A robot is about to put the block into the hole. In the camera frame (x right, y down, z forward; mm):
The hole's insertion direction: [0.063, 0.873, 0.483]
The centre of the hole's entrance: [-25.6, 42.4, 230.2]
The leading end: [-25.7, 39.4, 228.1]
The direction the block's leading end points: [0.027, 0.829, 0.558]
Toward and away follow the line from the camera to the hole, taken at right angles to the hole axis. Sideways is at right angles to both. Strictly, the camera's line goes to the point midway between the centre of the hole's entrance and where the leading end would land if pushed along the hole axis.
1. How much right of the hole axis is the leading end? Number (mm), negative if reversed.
0.1

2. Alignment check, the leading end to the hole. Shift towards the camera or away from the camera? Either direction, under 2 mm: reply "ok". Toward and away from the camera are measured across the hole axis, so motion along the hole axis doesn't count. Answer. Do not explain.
ok

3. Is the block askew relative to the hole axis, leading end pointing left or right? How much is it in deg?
left, 1°

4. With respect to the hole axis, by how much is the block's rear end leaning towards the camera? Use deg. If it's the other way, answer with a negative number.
5
